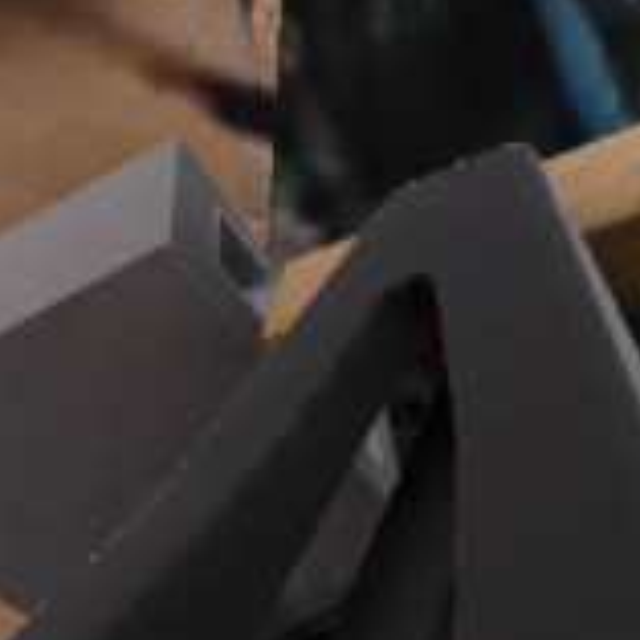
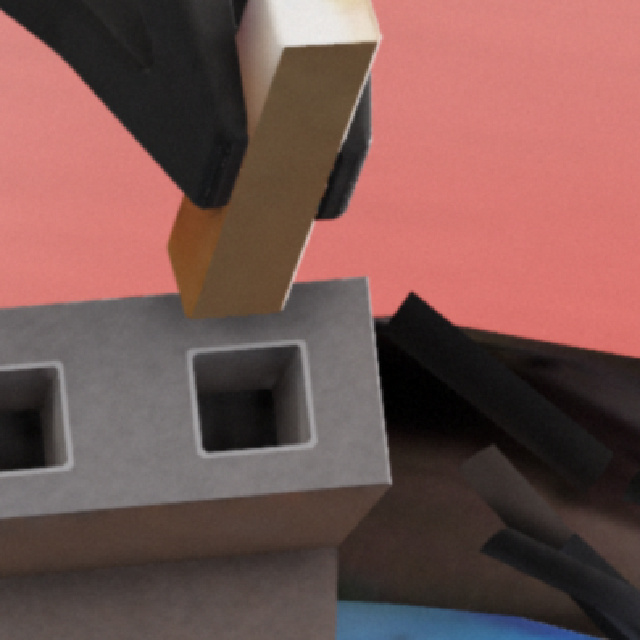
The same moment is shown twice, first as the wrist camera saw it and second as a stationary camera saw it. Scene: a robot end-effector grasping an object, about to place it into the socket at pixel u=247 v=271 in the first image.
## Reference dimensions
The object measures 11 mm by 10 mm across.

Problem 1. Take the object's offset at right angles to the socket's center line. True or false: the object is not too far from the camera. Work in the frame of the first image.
True
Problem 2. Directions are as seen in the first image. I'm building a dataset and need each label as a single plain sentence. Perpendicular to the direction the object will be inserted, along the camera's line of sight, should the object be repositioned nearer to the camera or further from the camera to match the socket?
It should be repositioned further from the camera.
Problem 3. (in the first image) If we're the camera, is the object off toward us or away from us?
toward us
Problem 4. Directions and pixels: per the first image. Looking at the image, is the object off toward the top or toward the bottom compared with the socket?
It's off toward the bottom of the image.
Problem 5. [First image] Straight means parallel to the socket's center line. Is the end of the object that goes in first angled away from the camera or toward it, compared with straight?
away
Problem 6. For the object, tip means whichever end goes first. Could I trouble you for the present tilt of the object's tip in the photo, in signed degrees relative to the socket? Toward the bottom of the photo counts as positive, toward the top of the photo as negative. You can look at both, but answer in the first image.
-5.4°
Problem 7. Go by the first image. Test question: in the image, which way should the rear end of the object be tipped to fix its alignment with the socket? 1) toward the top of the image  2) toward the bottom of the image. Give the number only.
1
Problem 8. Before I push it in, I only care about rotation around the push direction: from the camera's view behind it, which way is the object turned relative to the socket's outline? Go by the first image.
Counterclockwise
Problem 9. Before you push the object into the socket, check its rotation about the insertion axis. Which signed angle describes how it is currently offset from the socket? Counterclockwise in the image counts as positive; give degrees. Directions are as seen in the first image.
+3.3°
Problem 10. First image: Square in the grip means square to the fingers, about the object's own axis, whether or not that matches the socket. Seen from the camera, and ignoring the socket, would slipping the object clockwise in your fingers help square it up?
No
